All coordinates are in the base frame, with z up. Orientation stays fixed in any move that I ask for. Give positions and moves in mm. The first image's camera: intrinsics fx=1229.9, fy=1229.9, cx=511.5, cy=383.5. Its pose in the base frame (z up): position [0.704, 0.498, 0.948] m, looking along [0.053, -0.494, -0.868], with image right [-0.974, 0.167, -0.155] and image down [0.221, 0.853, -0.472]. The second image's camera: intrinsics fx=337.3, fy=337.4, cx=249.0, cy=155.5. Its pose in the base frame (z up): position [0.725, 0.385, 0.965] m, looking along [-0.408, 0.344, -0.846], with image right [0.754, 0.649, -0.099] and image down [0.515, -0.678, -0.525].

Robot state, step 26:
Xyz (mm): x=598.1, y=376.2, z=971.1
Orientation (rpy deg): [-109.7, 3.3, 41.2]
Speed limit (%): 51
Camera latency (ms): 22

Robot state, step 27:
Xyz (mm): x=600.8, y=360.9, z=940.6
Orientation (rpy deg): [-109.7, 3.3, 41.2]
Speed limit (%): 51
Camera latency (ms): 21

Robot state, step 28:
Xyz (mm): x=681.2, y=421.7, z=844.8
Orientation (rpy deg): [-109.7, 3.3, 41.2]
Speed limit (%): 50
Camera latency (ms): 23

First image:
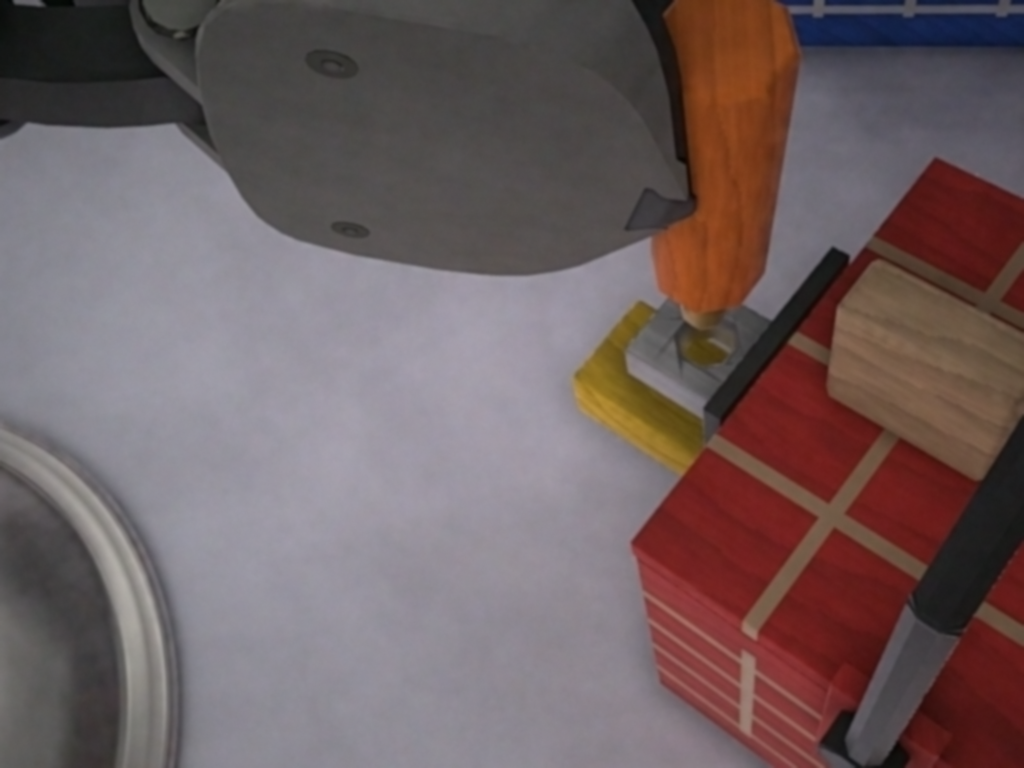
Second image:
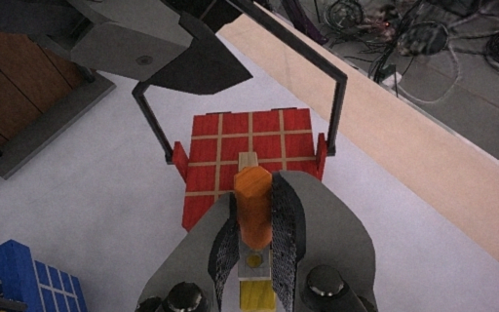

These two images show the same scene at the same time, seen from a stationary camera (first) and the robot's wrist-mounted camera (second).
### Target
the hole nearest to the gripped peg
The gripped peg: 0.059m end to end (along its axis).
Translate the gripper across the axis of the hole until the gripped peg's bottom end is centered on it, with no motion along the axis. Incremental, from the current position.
x=-1.1, y=-3.5, z=0.0

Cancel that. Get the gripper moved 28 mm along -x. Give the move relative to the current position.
x=-28.0, y=0.0, z=0.0
